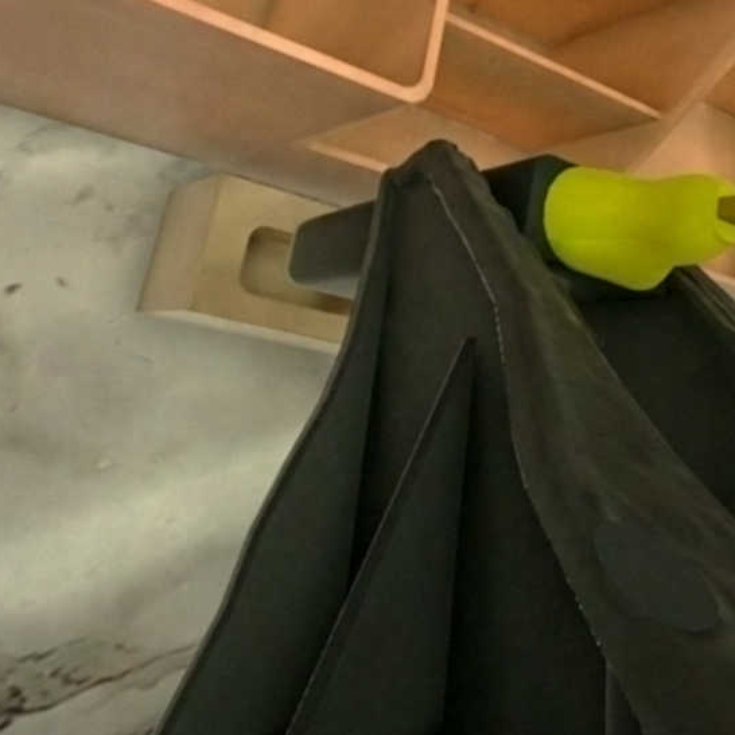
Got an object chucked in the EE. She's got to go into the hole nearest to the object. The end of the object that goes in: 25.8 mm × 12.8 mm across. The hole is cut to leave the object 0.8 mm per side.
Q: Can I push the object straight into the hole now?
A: No. Shift the object 2.8 mm further from the camera. Then push it straight in.
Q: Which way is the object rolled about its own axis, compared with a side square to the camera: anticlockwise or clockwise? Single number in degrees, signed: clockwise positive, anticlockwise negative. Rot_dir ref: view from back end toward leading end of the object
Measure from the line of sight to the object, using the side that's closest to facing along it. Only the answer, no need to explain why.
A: 22
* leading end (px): (347, 266)
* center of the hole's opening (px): (307, 272)
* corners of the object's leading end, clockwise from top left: (294, 217), (409, 252), (397, 311), (278, 282)
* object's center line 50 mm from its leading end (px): (502, 244)
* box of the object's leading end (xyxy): [278, 217, 409, 311]
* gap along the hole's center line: 24.4 mm
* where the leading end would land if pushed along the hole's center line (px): (294, 272)
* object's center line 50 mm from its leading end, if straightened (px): (503, 249)
